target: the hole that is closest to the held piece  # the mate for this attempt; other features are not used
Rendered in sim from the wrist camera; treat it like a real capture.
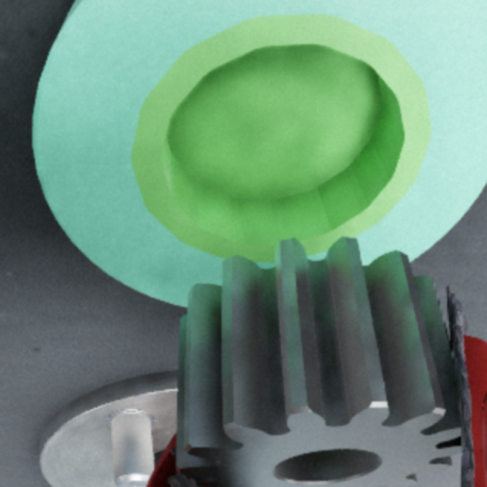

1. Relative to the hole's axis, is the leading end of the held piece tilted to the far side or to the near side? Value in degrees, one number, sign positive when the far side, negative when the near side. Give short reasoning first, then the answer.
If it were straight, the held piece would be seen about 54° from end-on
It's seen about 57° from end-on
Its rear end leans 57 - 54 = 3° to the far side, so its leading end points to the near side
Answer: -3

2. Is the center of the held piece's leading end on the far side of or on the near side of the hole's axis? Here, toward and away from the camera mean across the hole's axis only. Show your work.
Leading end at (310, 321), hole at (286, 156)
Gap along the axis ≈ 29.7 mm
Pushed straight in, it lands at (280, 204)
Its miss has a component of 44.7 px to the far side
Scale that way ≈ 3.98 px/mm
Offset = 44.7 / 3.98 = 11.2 mm
Answer: far side

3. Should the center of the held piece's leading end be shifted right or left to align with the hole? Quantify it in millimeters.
right, 3.6 mm

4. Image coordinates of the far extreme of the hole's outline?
(307, 239)

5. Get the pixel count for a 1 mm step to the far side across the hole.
4.2

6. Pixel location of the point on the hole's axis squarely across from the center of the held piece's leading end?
(320, 272)
